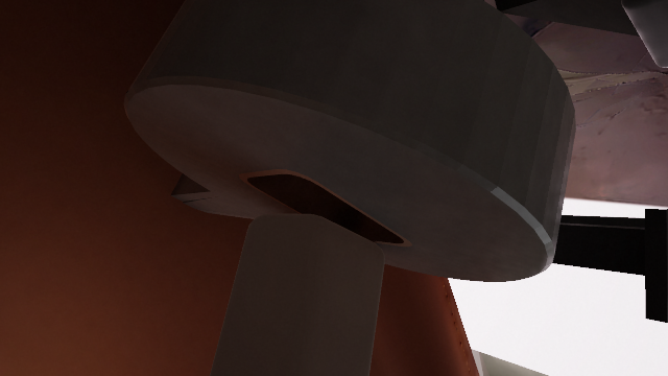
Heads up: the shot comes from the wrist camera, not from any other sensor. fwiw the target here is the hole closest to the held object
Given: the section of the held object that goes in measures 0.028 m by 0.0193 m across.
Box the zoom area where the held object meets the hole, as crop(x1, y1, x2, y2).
crop(240, 70, 490, 320)
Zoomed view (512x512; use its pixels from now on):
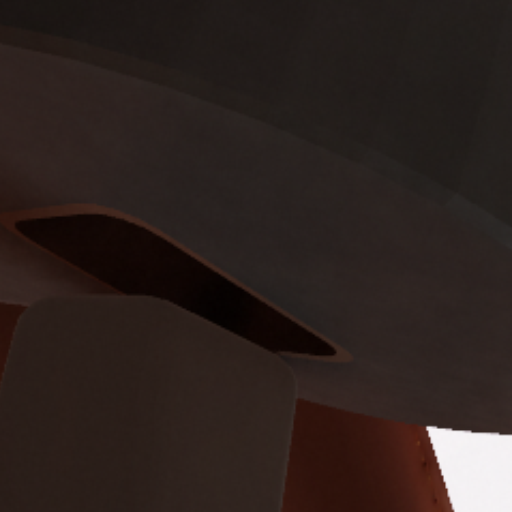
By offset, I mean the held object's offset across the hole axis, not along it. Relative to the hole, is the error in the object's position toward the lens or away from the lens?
Away from the lens
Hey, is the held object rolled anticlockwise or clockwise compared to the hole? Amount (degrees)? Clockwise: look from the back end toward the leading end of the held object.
13° clockwise
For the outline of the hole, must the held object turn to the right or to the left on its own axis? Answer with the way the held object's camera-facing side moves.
Left
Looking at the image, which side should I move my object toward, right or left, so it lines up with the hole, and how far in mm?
Left, 0.8 mm
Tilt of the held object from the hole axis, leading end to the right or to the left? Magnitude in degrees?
10° left
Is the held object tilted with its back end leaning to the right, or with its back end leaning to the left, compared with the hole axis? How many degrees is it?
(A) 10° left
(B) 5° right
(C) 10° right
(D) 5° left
C
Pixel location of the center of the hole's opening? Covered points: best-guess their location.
(176, 291)
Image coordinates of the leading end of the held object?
(171, 325)
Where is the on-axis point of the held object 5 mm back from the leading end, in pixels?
(161, 373)
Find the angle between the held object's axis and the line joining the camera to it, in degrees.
79
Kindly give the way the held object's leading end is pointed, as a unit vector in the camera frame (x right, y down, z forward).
[0.18, -0.94, 0.30]
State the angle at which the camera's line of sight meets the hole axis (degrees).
76
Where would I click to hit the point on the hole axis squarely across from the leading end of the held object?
(168, 310)
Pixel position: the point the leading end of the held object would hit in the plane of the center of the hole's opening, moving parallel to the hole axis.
(178, 307)
